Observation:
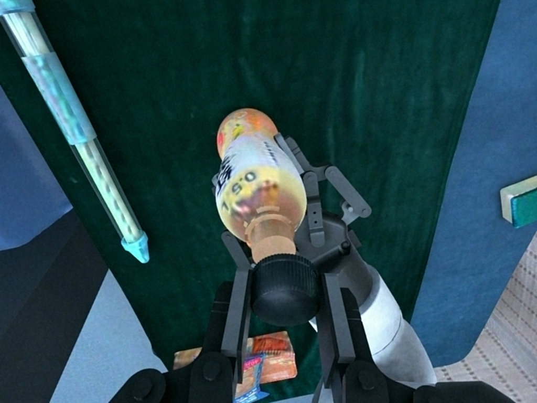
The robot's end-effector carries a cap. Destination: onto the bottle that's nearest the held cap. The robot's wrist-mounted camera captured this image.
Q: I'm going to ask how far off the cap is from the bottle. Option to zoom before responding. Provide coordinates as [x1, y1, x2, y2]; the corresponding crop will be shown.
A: [200, 170, 400, 370]
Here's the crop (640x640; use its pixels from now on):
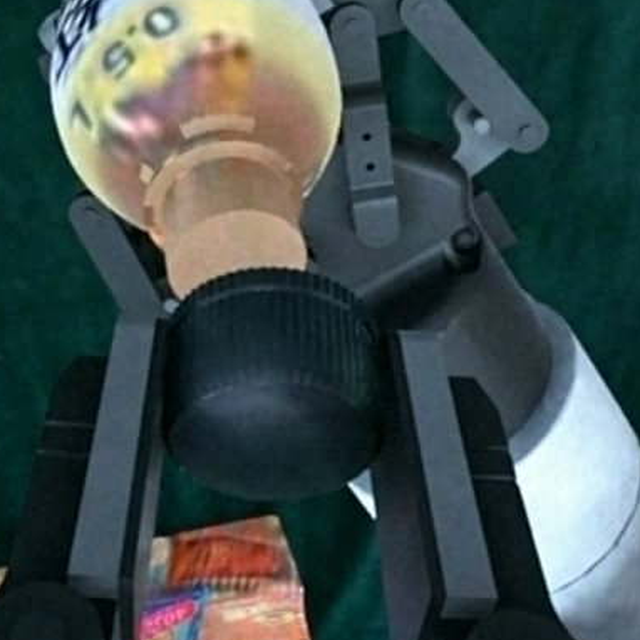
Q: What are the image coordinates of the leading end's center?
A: (271, 338)
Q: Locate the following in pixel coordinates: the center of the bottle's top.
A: (237, 265)
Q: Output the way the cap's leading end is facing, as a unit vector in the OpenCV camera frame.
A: [0.04, -0.60, 0.80]
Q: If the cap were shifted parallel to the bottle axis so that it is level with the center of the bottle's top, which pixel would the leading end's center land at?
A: (240, 214)
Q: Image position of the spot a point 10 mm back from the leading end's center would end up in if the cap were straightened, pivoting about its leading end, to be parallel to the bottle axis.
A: (285, 394)
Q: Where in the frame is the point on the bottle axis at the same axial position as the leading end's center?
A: (267, 392)
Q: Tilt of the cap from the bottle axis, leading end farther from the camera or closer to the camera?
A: closer
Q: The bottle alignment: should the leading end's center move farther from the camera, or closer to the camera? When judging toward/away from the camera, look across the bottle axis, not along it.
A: farther
